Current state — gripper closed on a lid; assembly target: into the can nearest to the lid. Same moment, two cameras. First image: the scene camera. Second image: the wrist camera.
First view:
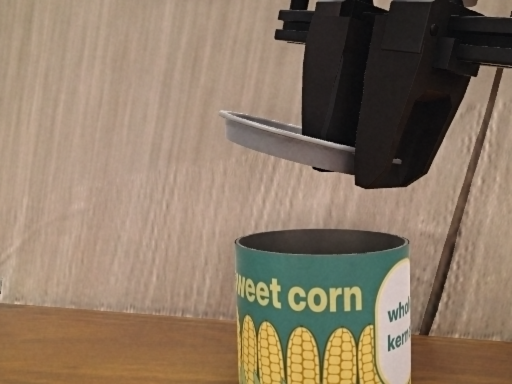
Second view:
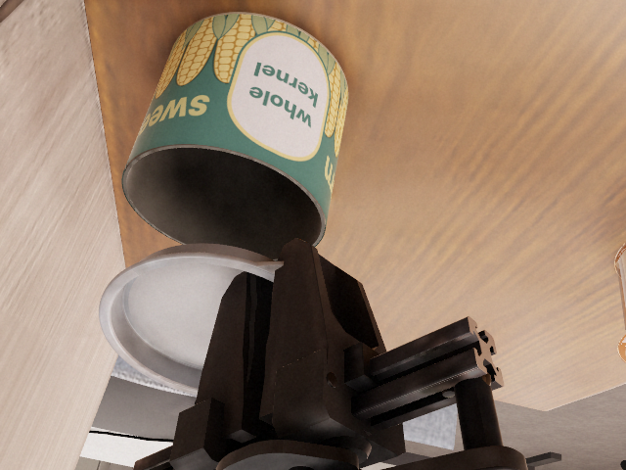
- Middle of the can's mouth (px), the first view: (320, 240)
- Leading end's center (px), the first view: (303, 155)
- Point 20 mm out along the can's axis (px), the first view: (318, 187)
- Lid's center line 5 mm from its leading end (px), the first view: (307, 142)
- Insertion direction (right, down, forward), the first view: [0.03, 1.00, 0.06]
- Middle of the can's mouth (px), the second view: (224, 210)
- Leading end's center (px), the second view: (221, 314)
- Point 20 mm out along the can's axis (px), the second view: (208, 266)
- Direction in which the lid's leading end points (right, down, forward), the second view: [0.07, -0.69, 0.72]
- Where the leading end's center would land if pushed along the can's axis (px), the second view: (245, 222)
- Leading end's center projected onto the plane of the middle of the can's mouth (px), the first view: (305, 243)
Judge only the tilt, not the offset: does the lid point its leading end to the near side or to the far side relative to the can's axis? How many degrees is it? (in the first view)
Far side, 5 deg
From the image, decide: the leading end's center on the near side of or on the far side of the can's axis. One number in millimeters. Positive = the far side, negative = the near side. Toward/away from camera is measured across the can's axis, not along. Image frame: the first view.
-6.2
